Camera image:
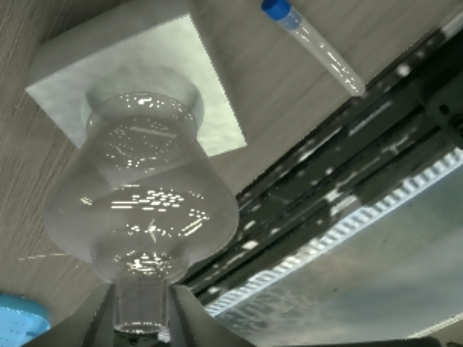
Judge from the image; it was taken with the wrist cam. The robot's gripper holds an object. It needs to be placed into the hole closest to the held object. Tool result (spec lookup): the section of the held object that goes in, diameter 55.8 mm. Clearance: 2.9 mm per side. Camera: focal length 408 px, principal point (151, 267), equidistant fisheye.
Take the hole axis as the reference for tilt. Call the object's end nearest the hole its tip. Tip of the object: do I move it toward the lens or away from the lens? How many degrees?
Away from the lens, 10.1°
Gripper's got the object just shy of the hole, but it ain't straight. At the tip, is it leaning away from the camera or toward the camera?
Toward
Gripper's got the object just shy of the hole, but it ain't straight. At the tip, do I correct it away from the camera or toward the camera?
Away
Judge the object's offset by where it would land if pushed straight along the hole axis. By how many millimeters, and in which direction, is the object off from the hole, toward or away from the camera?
8.2 mm toward the camera
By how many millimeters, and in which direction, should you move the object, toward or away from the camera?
8.2 mm away from the camera
